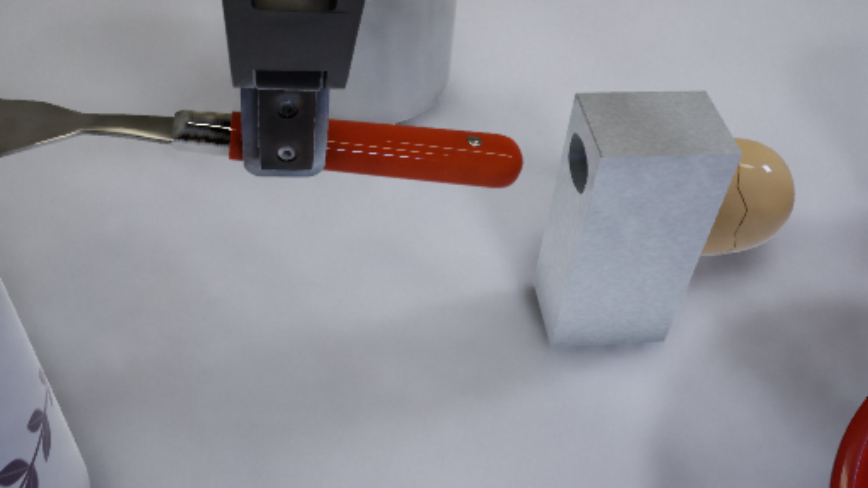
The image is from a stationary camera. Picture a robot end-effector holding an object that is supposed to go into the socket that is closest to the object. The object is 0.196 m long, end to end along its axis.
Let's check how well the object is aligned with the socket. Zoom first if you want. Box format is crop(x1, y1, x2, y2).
crop(300, 0, 650, 350)
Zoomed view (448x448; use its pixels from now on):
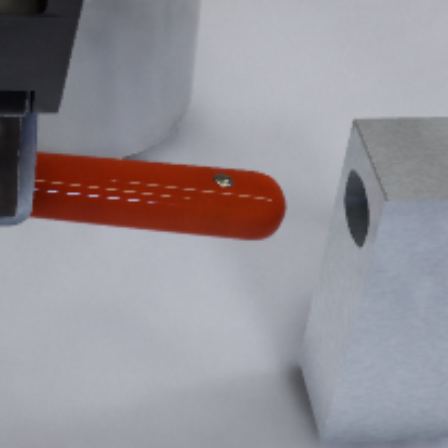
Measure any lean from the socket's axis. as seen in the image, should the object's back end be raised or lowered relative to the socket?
it should be lowered.
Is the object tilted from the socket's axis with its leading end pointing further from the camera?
Yes
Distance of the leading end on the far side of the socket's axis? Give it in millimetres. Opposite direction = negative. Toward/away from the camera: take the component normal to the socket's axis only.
+1.0
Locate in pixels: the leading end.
[283, 208]
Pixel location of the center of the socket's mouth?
[356, 208]
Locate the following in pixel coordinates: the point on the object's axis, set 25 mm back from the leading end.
[181, 199]
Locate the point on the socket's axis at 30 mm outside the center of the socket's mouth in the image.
[232, 211]
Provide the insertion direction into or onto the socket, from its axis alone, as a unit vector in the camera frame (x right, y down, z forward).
[0.99, -0.04, 0.13]
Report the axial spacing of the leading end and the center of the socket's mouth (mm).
17.4
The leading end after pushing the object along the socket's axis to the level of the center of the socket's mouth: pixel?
[355, 206]
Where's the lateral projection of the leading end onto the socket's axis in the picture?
[284, 210]
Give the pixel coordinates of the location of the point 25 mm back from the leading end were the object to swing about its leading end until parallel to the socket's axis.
[179, 211]
